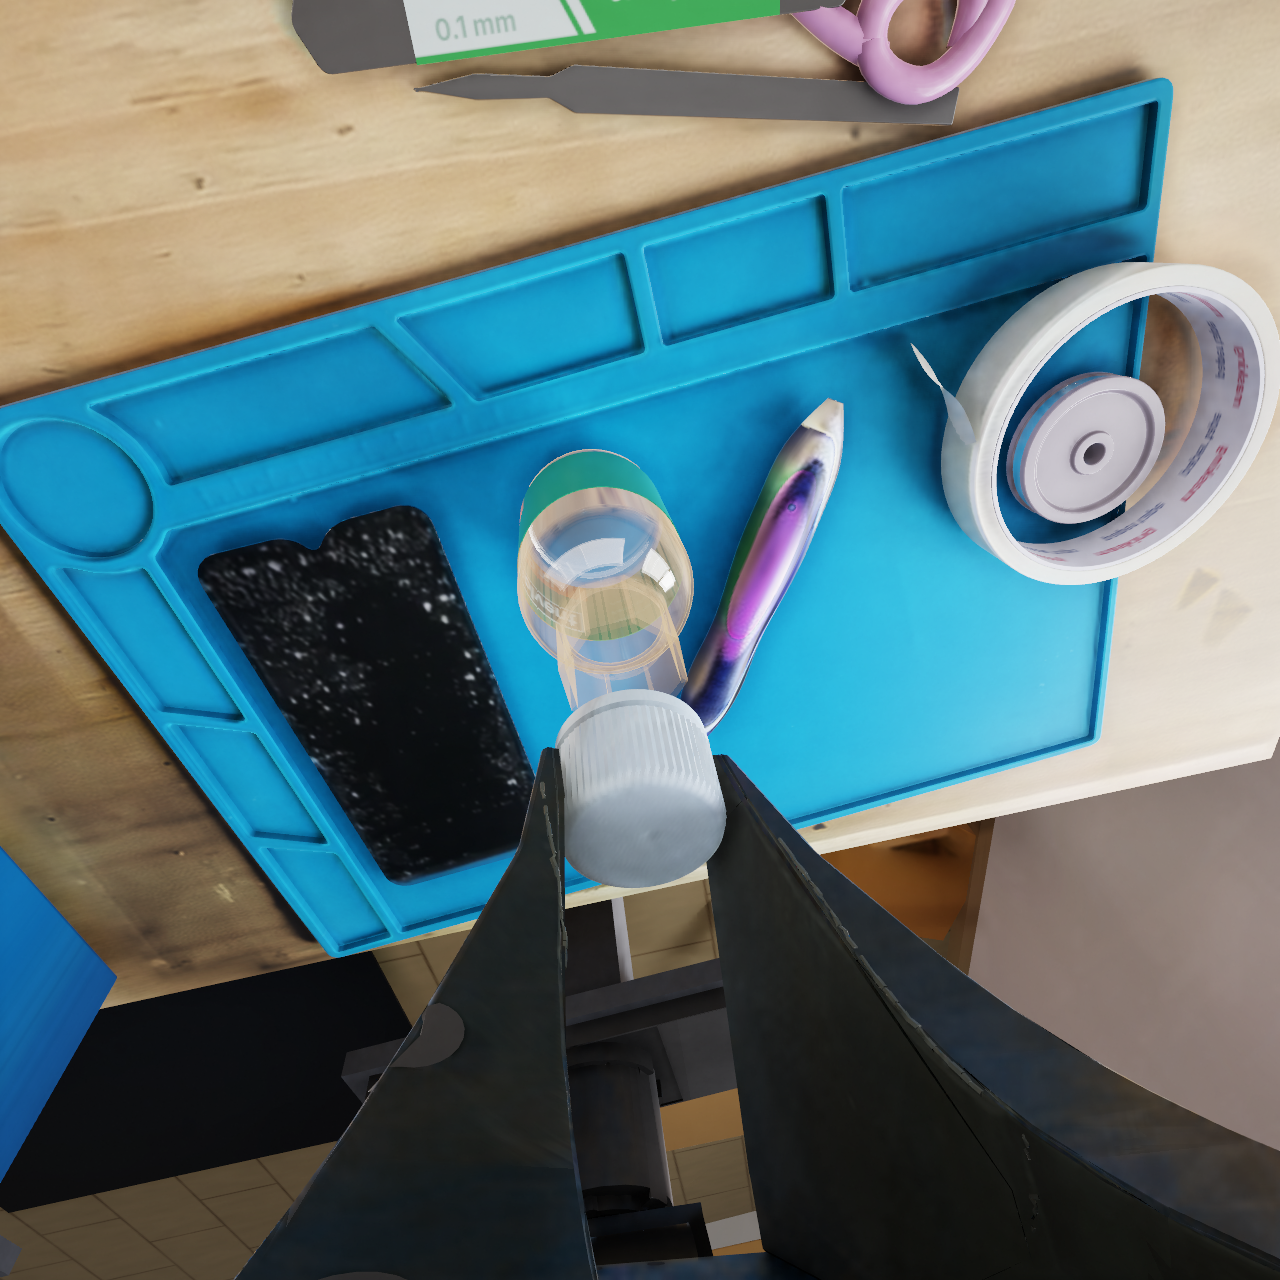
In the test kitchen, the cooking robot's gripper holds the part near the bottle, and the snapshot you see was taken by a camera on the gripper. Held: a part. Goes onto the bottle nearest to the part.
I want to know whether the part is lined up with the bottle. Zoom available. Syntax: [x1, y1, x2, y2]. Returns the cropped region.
[460, 540, 840, 920]
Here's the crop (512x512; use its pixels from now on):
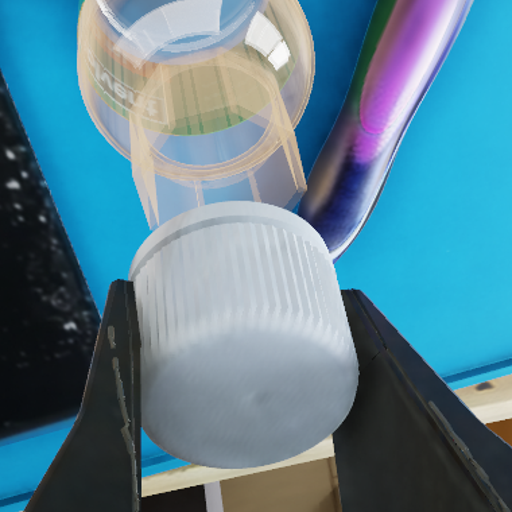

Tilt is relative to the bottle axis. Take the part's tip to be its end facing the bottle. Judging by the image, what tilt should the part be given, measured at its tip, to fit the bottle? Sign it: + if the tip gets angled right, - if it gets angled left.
-2°

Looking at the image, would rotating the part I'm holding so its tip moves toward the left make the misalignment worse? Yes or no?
No

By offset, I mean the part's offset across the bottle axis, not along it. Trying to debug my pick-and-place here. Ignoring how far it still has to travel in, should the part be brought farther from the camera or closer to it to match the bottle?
Closer

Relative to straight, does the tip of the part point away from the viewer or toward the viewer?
toward

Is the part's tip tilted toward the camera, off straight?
Yes.

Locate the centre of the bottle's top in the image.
(221, 182)

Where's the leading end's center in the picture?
(230, 281)

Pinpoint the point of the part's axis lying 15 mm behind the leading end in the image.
(241, 354)

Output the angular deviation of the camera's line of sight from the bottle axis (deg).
33

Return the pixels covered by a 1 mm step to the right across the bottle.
6.7

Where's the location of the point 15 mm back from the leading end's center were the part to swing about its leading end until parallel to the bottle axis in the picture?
(243, 347)
